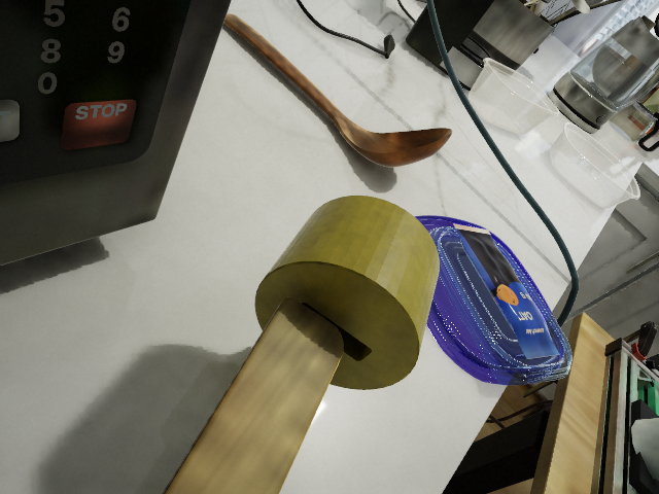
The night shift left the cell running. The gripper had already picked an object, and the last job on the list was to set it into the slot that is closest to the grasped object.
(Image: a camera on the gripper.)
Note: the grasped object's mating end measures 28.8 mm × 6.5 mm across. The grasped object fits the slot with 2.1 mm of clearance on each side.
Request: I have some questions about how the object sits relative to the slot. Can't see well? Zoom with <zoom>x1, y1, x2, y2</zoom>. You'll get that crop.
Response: <zoom>100, 134, 460, 494</zoom>
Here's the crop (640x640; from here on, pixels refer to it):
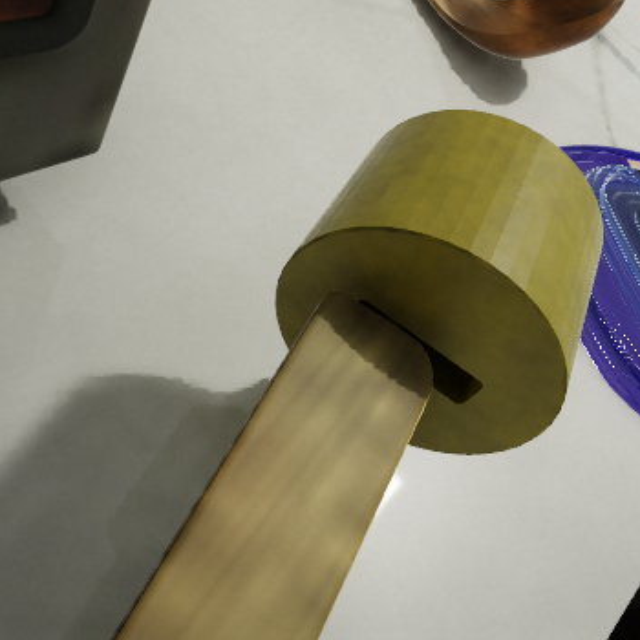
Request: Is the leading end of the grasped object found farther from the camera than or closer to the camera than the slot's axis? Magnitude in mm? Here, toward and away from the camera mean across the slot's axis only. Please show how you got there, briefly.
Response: Leading end at [386, 327], slot at [412, 353]
Gap along the axis ≈ 2.7 mm
Pushed straight in, it lands at [391, 319]
Its miss has a component of 20.5 px closer to the camera
Scale that way ≈ 3.02 px/mm
Offset = 20.5 / 3.02 = 6.8 mm
Final answer: Closer, 6.8 mm
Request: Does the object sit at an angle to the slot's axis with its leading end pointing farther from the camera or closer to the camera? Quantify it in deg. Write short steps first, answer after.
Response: If it were straight, the object would be seen about 50° from end-on
It's seen about 47° from end-on
Its tail end leans 50 - 47 = 3° closer to the camera, so its leading end points farther from the camera
Final answer: Farther, 3 deg
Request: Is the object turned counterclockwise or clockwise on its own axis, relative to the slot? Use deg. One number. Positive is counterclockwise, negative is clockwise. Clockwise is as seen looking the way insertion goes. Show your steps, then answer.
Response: Across its leading end, its midline runs from [348, 299] to [424, 356]
Matched to the slot, that would run from [348, 299] to [425, 356]
So it's rolled about 1° clockwise
Final answer: -1
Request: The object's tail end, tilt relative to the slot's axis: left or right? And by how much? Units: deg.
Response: Left, 1 deg
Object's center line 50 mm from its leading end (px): [271, 530]
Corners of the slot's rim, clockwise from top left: [361, 296], [486, 385], [459, 406], [340, 321]
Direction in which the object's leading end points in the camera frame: [0.34, -0.51, 0.79]
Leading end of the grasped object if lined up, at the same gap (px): [407, 361]
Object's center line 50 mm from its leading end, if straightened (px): [273, 540]
